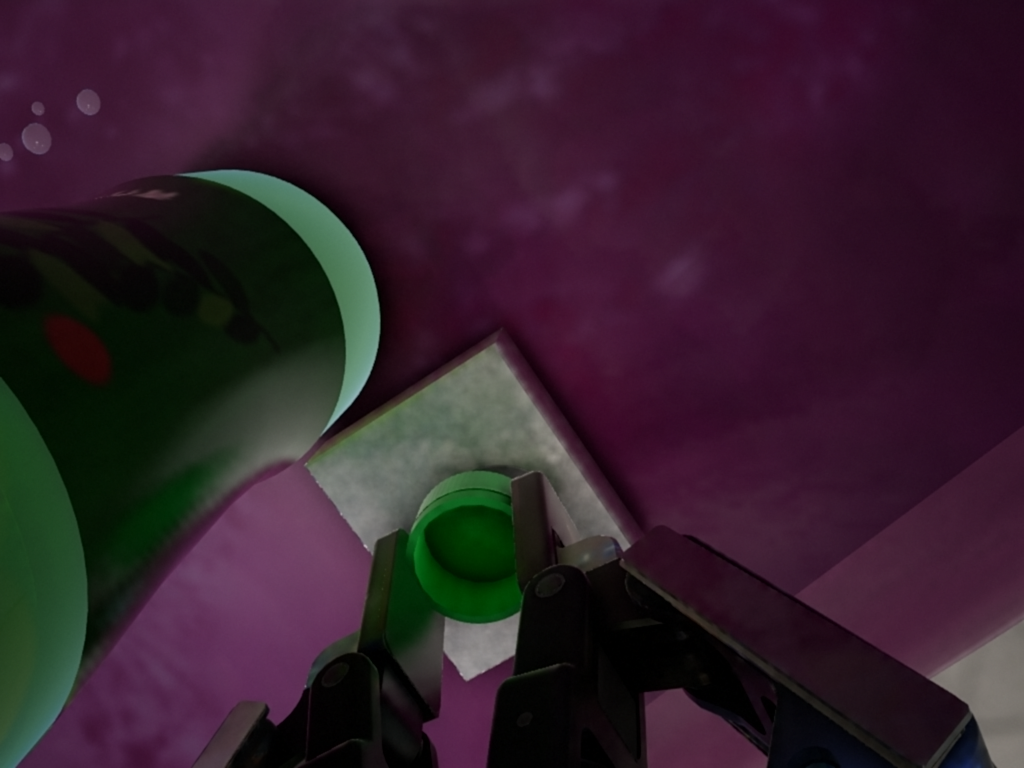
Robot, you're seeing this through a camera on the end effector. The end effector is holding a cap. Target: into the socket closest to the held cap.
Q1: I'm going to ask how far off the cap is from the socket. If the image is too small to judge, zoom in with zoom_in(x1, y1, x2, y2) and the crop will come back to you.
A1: zoom_in(320, 370, 620, 670)
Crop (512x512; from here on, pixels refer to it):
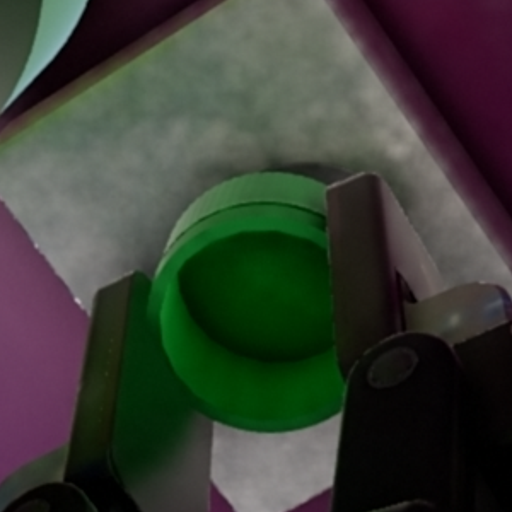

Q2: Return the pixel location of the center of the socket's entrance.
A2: x=311, y=266

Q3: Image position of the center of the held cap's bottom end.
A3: x=275, y=268

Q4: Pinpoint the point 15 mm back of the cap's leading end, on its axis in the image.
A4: x=266, y=321

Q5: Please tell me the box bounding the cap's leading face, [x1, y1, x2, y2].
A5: [169, 168, 383, 364]

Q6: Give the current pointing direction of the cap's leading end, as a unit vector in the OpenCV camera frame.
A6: [0.05, -0.29, 0.96]

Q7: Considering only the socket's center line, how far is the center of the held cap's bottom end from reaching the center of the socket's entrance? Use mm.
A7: 3 mm

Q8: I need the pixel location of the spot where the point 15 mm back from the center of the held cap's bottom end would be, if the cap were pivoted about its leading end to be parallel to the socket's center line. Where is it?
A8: x=259, y=319

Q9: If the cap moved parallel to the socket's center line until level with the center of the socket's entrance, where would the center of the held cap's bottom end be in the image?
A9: x=278, y=259

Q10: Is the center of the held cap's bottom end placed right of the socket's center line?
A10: No

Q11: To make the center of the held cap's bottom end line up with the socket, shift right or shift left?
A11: Right

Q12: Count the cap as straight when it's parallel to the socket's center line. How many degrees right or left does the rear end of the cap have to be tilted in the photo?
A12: 3.3° left.

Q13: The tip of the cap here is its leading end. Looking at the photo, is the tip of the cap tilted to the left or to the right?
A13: To the left.
